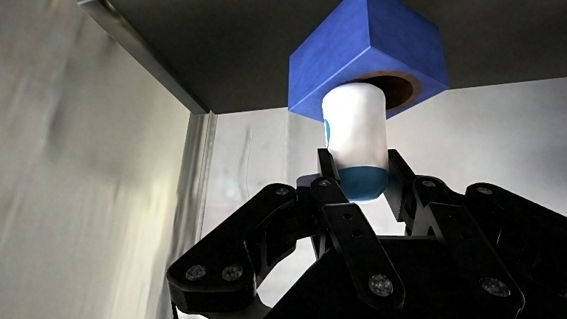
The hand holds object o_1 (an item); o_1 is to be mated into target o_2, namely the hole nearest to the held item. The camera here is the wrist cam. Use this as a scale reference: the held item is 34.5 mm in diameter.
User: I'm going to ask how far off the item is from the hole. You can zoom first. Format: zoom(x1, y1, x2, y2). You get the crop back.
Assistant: zoom(310, 30, 510, 230)
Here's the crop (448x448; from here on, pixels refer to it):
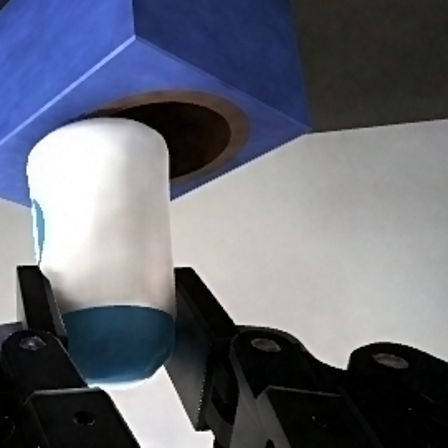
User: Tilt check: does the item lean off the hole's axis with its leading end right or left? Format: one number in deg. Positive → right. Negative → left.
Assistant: -1.3
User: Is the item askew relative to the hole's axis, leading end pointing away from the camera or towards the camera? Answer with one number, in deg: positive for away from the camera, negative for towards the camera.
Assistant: -0.5
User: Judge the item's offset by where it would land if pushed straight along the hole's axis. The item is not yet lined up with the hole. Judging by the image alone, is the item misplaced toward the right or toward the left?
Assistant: Toward the left
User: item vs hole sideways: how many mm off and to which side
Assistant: 13.9 mm, left
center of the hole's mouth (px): (152, 146)
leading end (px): (95, 151)
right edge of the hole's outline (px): (230, 137)
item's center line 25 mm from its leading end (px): (102, 242)
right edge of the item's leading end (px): (163, 142)
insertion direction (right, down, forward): [0.04, -0.93, 0.35]
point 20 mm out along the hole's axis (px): (158, 217)
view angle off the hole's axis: 58.4°
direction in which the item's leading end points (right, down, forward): [0.01, -0.94, 0.35]
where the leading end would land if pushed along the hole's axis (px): (95, 145)
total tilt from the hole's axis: 1.4°
